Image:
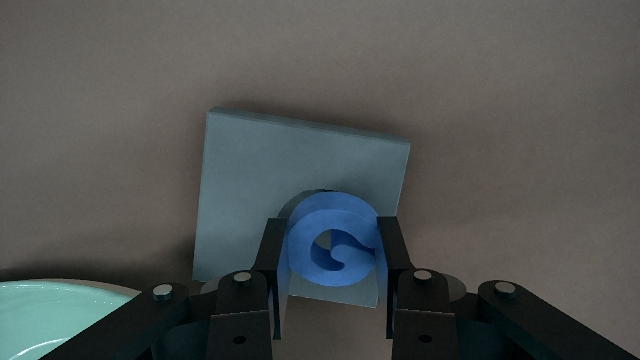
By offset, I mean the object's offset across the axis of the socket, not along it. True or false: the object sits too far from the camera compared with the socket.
False
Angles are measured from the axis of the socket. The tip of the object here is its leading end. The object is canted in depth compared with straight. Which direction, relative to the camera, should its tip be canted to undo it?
Away from the camera
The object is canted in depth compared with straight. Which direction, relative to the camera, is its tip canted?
Toward the camera
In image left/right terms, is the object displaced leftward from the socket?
No
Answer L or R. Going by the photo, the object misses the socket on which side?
R
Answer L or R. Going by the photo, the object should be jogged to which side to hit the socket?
L
